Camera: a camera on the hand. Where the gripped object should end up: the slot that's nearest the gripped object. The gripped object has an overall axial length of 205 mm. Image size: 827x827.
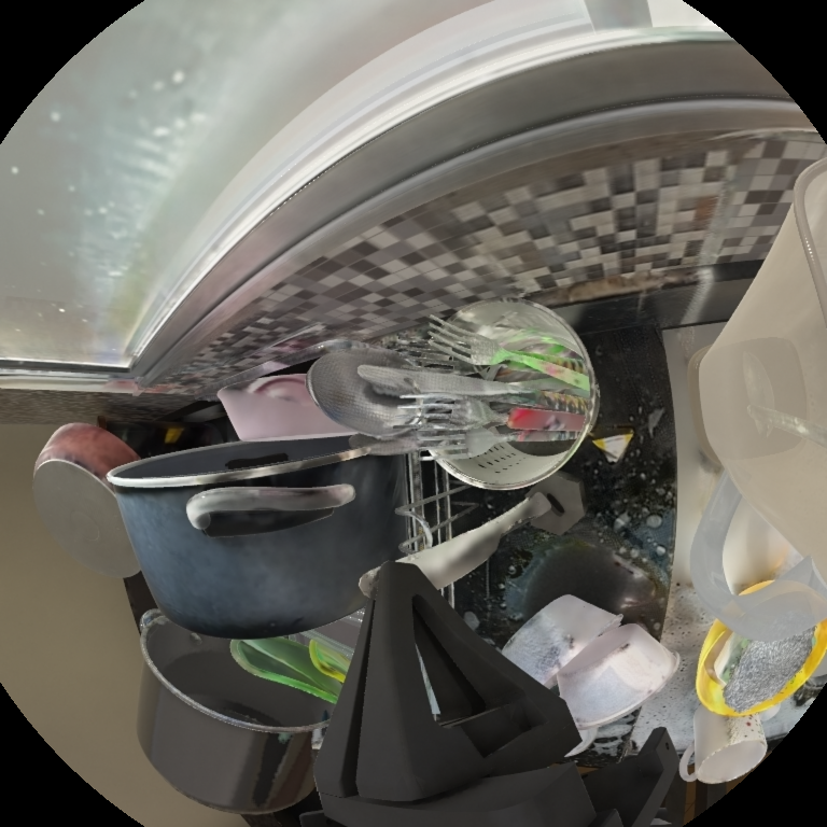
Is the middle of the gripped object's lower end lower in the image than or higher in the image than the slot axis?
Higher

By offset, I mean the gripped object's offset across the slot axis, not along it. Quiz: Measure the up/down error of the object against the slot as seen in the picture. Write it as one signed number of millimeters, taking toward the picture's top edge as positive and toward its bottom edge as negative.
+7.2 mm
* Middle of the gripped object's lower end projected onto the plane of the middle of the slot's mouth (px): (548, 496)
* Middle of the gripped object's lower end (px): (545, 499)

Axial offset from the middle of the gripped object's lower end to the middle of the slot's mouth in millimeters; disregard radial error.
Hard to tell from this far: probably 7 to 38 mm. A closer look would settle it.

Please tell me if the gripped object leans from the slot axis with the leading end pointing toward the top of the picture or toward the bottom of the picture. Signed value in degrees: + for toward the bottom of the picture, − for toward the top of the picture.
2

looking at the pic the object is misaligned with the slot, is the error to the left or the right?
to the left

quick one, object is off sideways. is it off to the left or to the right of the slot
to the left
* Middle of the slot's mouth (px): (554, 505)
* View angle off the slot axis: 17°
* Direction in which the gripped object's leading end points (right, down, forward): [0.60, 0.06, 0.80]
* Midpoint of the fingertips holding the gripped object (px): (395, 566)

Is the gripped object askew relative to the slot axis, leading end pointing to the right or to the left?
Right
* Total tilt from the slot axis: 4°
